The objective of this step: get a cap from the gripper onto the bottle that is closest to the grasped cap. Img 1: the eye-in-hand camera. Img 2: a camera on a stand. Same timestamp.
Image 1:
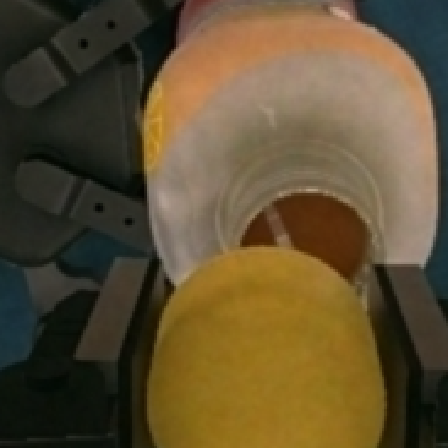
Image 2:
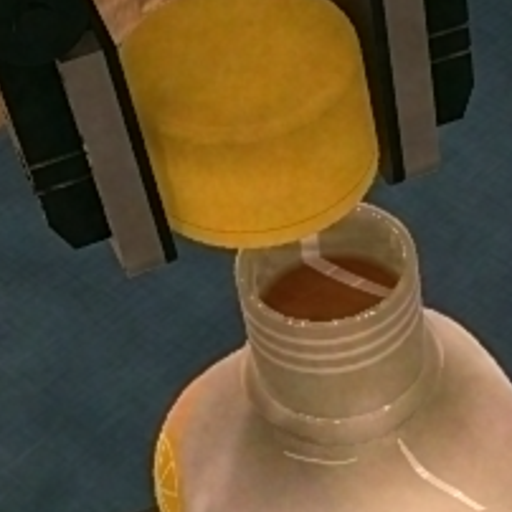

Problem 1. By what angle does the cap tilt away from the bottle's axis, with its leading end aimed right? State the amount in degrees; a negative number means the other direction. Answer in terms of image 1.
1

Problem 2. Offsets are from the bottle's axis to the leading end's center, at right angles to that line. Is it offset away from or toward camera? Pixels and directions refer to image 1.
Away

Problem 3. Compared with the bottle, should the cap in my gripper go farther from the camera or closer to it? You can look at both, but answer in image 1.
It should go closer to the camera.

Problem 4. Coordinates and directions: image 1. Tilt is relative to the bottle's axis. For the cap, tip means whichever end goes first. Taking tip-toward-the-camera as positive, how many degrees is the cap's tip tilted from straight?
-2 degrees

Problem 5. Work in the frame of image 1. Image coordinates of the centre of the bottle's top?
(307, 259)

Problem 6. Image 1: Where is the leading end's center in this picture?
(264, 349)

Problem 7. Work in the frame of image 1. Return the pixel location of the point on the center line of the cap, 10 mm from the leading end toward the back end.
(265, 380)

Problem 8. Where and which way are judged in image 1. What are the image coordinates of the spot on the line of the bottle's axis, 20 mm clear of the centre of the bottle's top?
(316, 308)

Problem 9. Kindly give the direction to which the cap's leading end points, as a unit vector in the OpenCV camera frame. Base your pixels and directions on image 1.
[0.04, -0.18, 0.98]

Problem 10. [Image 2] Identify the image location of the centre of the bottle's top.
(325, 262)

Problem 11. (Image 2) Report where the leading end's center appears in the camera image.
(260, 165)

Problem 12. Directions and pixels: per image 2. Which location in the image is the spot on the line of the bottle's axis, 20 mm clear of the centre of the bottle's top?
(309, 157)

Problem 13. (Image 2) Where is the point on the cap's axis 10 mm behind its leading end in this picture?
(247, 106)

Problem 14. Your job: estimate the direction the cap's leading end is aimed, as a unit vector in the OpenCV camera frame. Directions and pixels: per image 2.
[0.03, 0.60, 0.80]

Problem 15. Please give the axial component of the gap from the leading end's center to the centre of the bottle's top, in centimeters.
2.52

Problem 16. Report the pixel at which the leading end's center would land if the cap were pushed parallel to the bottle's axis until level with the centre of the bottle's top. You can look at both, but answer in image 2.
(284, 298)

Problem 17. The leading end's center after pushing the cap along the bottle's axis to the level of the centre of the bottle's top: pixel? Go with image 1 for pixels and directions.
(260, 282)

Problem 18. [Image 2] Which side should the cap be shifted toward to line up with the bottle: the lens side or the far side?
the far side

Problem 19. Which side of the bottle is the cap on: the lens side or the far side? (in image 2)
the lens side

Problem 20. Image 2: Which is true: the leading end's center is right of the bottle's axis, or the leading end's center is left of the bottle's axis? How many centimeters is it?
0.65 cm left
